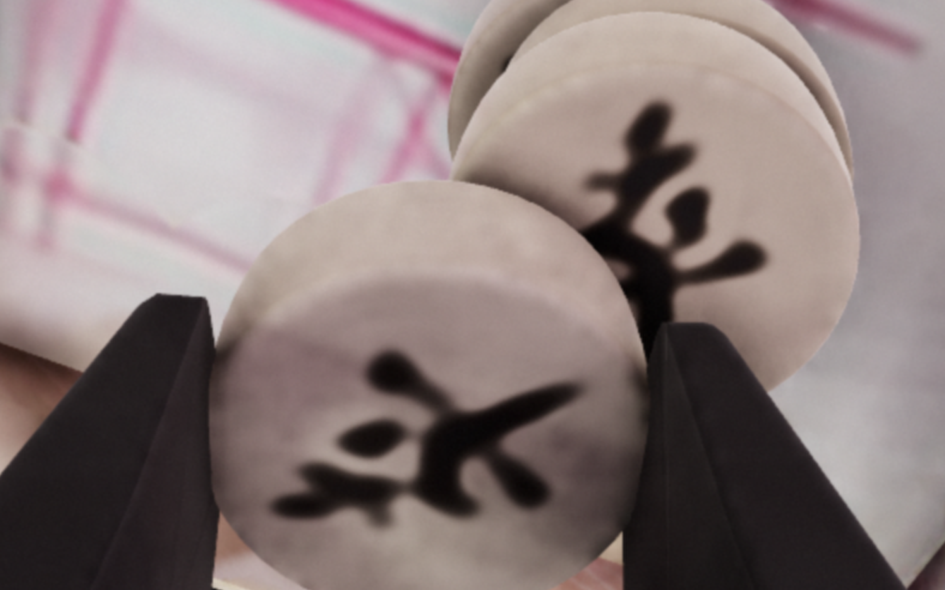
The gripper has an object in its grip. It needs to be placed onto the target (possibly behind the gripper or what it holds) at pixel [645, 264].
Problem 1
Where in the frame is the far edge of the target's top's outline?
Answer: (617, 431)
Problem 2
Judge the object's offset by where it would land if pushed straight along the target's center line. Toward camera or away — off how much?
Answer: 7.3 mm away from the camera.
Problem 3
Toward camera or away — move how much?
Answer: 7.3 mm toward the camera.
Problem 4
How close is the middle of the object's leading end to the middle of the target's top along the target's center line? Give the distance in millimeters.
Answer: 2.2 mm
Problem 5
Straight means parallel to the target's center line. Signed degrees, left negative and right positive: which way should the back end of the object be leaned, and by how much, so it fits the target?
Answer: -7°
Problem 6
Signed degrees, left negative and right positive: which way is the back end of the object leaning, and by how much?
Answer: +7°
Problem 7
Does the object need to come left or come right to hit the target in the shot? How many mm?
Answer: Right, 12.9 mm
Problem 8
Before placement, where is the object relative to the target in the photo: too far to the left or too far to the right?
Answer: It's too far to the left.
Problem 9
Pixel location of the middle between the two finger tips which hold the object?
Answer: (431, 373)
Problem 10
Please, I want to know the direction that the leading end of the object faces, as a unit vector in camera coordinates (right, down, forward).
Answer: [-0.02, -0.51, 0.86]
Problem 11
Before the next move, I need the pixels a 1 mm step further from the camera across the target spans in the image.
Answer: 13.9
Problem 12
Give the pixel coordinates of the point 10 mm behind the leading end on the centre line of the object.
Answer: (428, 456)
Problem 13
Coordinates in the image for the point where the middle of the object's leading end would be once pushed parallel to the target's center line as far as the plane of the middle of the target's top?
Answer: (435, 337)
